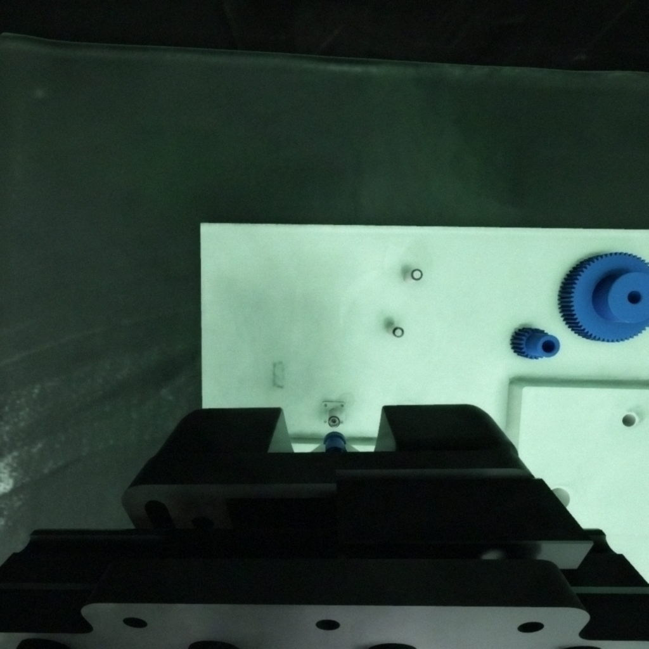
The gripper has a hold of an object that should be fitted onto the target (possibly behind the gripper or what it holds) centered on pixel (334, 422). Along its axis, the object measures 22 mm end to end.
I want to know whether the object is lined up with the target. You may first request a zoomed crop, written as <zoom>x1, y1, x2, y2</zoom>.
<zoom>290, 390, 390, 490</zoom>
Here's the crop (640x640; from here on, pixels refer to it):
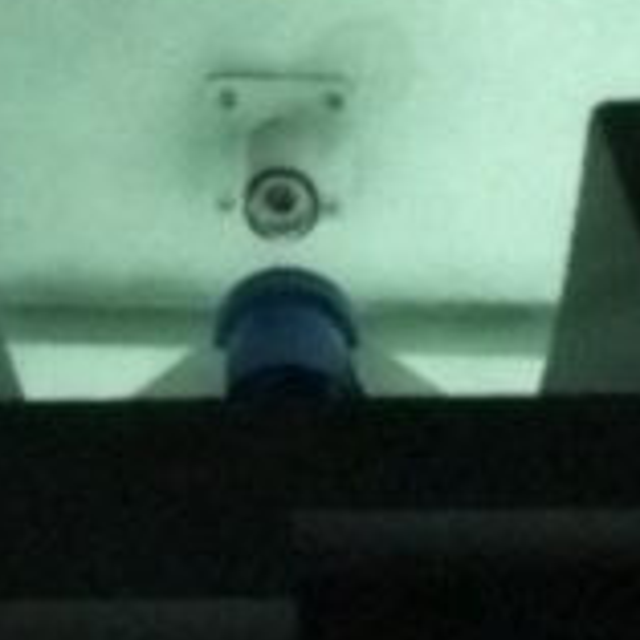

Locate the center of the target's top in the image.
(281, 207)

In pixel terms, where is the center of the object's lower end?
(286, 331)

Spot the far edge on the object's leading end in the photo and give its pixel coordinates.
(289, 397)

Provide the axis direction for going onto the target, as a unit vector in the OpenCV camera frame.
[0.02, -0.06, 1.00]

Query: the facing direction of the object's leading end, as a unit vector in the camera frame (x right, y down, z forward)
[0.03, -0.15, 0.99]

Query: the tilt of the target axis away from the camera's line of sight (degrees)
25°

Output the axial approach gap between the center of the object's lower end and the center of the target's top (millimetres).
18 mm

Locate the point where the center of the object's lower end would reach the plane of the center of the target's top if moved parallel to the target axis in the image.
(282, 243)

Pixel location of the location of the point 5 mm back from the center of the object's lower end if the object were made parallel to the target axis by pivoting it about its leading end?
(287, 358)

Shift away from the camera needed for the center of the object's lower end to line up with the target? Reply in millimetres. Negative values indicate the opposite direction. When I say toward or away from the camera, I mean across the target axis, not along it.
-4

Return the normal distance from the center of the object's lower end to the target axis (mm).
4 mm
